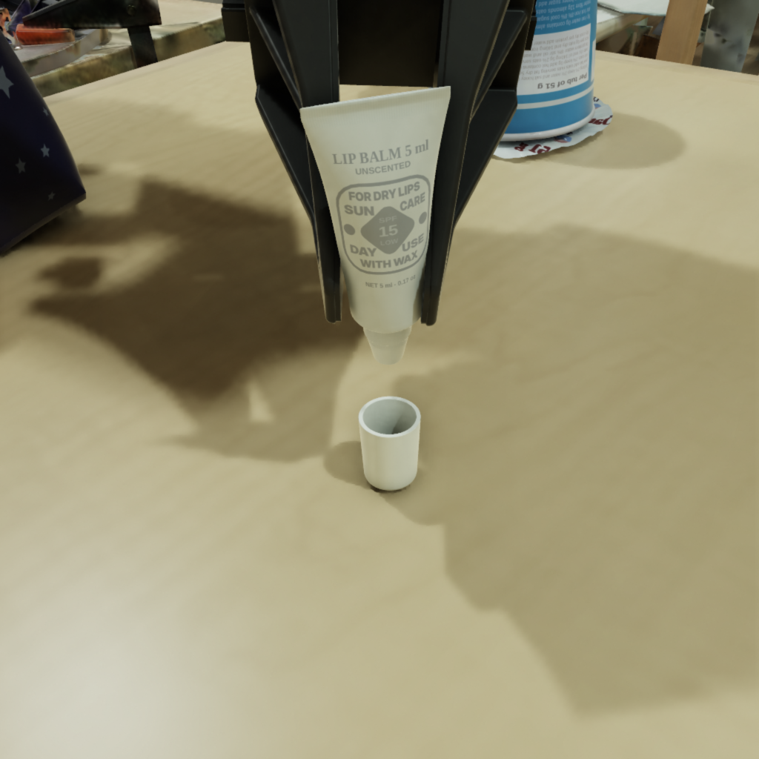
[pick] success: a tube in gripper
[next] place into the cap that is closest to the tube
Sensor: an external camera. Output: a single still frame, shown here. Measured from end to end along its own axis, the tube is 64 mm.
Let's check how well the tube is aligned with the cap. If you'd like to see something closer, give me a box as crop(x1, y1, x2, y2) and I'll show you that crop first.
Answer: crop(200, 140, 520, 460)
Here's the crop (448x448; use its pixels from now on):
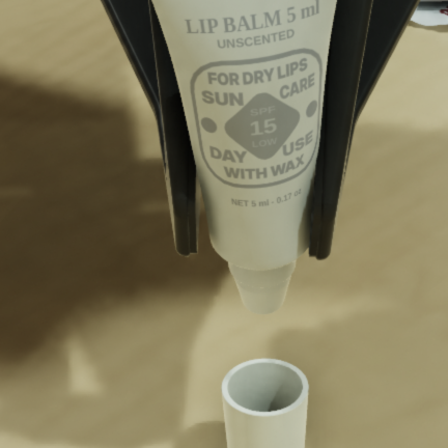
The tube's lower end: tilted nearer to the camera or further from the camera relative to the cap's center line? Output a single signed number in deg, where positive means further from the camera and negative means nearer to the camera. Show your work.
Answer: If it were straight, the tube would be seen about 53° from end-on
It's seen about 41° from end-on
Its top leans 53 - 41 = 12° nearer to the camera, so its lower end points further from the camera
=> 12
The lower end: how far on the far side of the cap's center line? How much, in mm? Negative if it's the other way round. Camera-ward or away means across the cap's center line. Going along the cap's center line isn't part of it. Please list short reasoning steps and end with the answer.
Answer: Lower end at (263, 300), cap at (264, 386)
Gap along the axis ≈ 17.2 mm
Pushed straight in, it lands at (265, 380)
Its miss has a component of 5.9 px further from the camera
Scale that way ≈ 3.81 px/mm
Offset = 5.9 / 3.81 = 1.5 mm
=> 1.5
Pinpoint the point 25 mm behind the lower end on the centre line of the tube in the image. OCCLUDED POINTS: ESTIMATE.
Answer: (258, 187)
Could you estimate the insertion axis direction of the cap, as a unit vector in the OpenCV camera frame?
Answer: [0.03, 0.78, 0.62]
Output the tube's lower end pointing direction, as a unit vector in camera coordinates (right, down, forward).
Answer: [0.04, 0.63, 0.78]
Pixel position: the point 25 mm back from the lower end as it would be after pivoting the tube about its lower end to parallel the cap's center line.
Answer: (259, 165)
